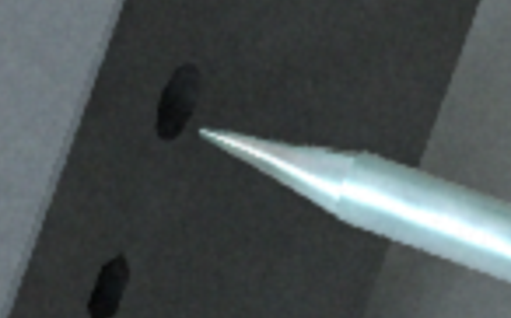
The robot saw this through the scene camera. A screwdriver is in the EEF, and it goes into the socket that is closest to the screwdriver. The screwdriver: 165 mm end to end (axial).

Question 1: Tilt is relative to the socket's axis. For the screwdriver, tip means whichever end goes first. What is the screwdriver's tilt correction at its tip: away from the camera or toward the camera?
The tip needs 5.0° away from the camera.
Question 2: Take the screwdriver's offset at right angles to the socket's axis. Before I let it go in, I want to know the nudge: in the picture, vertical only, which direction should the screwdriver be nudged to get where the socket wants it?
Up
